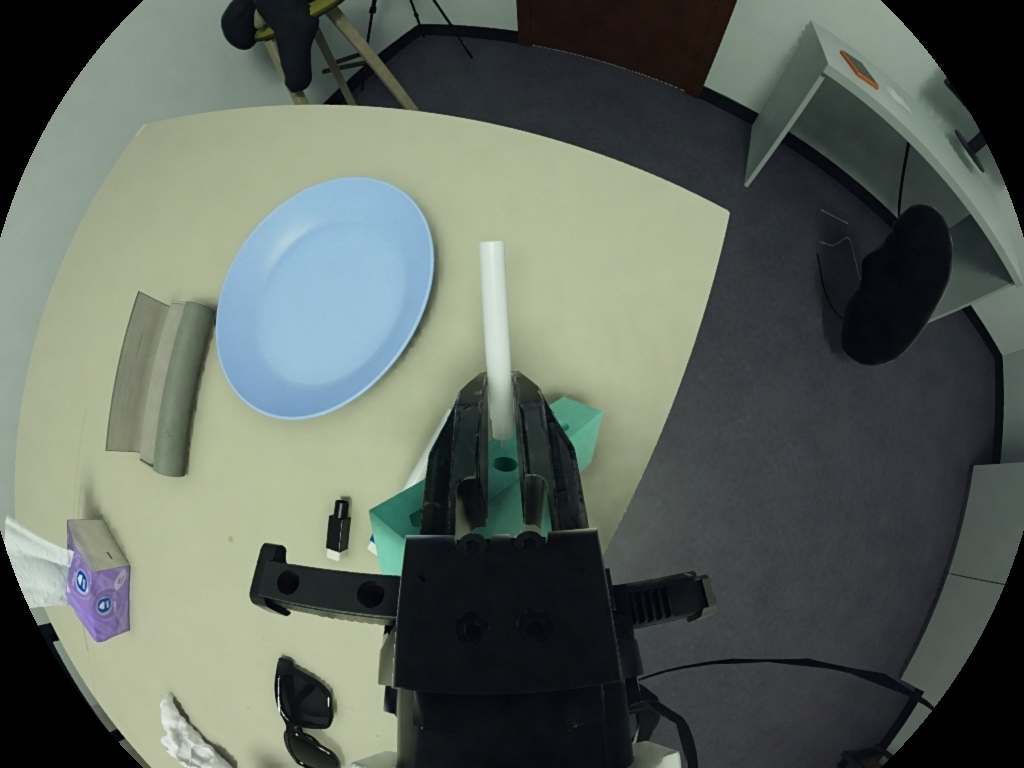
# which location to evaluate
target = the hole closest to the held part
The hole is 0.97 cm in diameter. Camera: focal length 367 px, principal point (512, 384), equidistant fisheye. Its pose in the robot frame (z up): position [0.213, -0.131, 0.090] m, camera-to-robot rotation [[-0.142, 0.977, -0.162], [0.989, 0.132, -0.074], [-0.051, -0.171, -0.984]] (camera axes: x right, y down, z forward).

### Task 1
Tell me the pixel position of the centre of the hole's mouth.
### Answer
(505, 464)

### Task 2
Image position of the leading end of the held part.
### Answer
(504, 447)

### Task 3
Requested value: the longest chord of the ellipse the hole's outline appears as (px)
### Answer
26 px

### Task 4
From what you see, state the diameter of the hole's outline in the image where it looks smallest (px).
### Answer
15 px

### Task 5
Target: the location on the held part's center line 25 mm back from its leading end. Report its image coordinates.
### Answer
(500, 389)

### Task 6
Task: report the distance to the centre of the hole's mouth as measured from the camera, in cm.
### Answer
14.0 cm

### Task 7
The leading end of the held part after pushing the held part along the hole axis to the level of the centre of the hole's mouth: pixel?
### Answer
(503, 450)

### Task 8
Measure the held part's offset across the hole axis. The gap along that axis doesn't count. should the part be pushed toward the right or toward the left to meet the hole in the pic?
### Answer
toward the right

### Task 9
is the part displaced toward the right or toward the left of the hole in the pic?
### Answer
toward the left

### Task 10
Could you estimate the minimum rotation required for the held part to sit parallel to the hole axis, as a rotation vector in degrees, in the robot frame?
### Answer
[-4, 0, -7]

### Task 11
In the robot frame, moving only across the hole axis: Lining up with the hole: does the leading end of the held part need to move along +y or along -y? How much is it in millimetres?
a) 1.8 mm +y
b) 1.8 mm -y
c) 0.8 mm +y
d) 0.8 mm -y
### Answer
a

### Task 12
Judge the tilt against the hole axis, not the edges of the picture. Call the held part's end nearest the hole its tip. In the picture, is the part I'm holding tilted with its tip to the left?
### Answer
No

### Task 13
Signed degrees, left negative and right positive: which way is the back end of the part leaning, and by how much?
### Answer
-8°

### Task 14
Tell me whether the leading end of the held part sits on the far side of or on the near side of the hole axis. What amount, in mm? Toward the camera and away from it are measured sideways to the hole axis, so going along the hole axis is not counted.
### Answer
Far side, 9.2 mm

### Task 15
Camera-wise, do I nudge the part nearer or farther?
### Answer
nearer

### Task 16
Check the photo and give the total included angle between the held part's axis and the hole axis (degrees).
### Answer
8°
